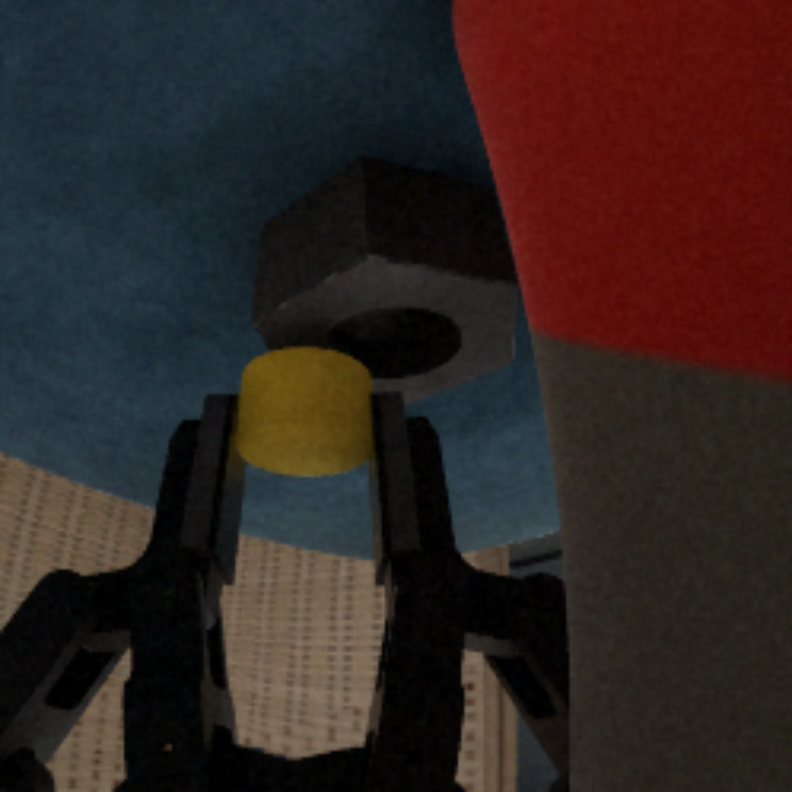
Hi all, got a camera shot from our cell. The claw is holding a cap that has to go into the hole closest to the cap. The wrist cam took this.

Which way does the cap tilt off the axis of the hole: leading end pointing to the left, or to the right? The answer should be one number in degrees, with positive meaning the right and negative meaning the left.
0
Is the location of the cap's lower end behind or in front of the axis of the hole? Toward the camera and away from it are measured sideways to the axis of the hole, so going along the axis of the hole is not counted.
behind
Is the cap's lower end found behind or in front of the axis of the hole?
behind
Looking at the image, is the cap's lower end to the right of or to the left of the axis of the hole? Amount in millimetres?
19.6 mm left
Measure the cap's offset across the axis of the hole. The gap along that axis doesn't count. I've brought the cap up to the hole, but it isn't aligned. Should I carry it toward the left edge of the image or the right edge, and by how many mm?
The right edge, 19.6 mm
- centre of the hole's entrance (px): [393, 346]
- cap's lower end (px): [306, 380]
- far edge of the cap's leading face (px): [310, 408]
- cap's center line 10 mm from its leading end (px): [305, 419]
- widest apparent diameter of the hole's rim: 139 px
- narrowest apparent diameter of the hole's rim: 71 px
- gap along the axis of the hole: 5.5 mm
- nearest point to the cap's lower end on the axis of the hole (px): [394, 367]
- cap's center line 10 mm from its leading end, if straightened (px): [305, 420]
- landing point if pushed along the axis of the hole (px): [307, 359]
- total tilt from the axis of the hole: 1°
